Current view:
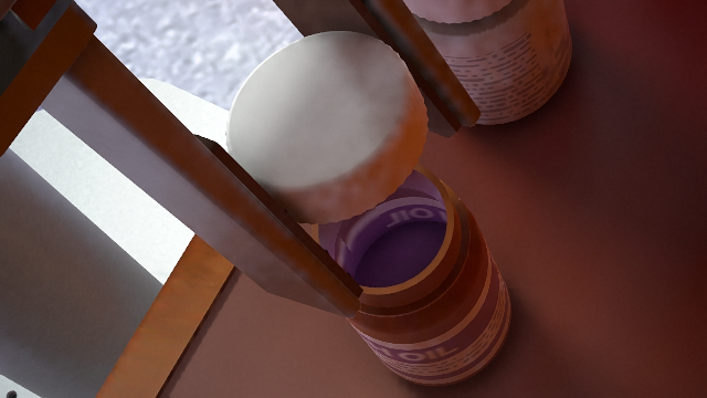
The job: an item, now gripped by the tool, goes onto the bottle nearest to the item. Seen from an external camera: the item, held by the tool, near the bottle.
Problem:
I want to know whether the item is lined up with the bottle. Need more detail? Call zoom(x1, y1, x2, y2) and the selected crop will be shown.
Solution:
zoom(230, 8, 620, 398)
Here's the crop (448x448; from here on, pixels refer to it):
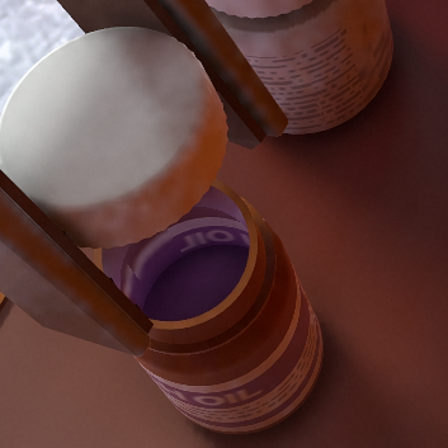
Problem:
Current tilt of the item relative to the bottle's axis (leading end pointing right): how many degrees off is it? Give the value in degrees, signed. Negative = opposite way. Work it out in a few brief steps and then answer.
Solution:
Leading end at [121, 152]
10 mm back along its center line: [99, 117]
If it were straight, that would be at [105, 127]
The difference has a component of 6.8 px left
At about 6.1 px/mm, that's 6.8 / 6.1 = 1.1 mm
Its top leans asin(1.1 / 10) = 6° that way, so its leading end points right
Final answer: 6
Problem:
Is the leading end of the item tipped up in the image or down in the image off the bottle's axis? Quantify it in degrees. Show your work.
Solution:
Leading end at [121, 152]
10 mm back along its center line: [99, 117]
If it were straight, that would be at [105, 127]
The difference has a component of 10.6 px up in the image
At about 5.69 px/mm, that's 10.6 / 5.69 = 1.9 mm
Its top leans asin(1.9 / 10) = 11° that way, so its leading end points down in the image
Final answer: 11 degrees down
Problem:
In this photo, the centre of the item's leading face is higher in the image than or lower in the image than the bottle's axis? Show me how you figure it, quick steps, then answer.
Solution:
Leading end at [121, 152], bottle at [174, 249]
Gap along the axis ≈ 39.1 mm
Pushed straight on, it lands at [173, 236]
Its miss has a component of 12.9 px up in the image
Scale that way ≈ 5.05 px/mm
Offset = 12.9 / 5.05 = 2.6 mm
Final answer: Higher
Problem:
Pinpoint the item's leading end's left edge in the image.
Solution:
[18, 169]
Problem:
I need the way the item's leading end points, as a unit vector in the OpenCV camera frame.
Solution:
[0.34, 0.52, 0.79]
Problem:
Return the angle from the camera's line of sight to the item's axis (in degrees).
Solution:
41
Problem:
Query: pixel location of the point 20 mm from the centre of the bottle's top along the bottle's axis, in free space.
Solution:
[149, 209]
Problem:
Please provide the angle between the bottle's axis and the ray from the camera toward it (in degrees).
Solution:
24
